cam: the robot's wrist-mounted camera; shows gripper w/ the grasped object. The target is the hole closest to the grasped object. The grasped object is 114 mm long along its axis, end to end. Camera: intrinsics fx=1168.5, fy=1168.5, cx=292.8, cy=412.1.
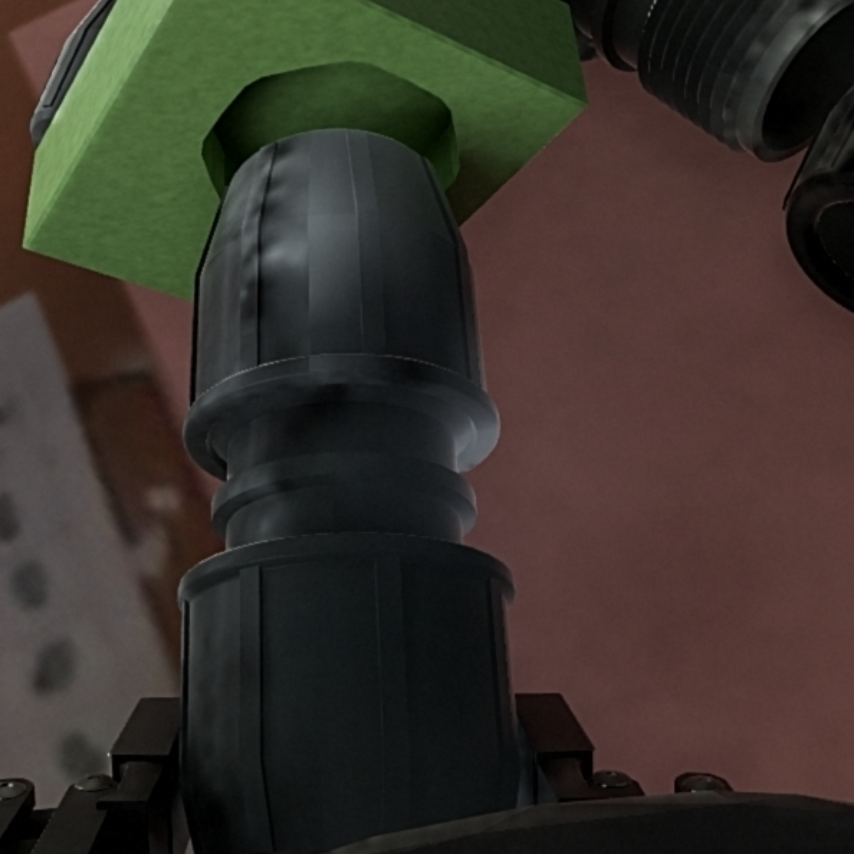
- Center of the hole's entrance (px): (331, 161)
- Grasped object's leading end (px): (332, 191)
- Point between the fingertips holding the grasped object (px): (351, 768)
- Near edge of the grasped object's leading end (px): (329, 122)
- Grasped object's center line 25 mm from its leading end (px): (337, 322)
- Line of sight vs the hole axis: 46.8°
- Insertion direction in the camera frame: [-0.01, -0.86, 0.52]
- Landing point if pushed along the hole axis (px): (332, 178)
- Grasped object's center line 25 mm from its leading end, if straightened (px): (337, 313)
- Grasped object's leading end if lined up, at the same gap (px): (332, 173)
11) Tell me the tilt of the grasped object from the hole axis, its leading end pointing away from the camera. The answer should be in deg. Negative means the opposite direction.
-5.3
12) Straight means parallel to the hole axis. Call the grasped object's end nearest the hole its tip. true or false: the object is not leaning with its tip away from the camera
true
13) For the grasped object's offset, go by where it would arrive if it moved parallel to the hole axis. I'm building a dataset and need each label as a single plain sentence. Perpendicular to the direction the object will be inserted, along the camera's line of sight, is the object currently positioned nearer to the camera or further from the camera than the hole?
It is positioned further from the camera.
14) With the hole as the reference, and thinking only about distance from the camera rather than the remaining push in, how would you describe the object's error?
Further from the camera than the target
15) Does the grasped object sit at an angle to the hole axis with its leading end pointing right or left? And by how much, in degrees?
0.4° right
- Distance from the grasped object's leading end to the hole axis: 4.2 mm
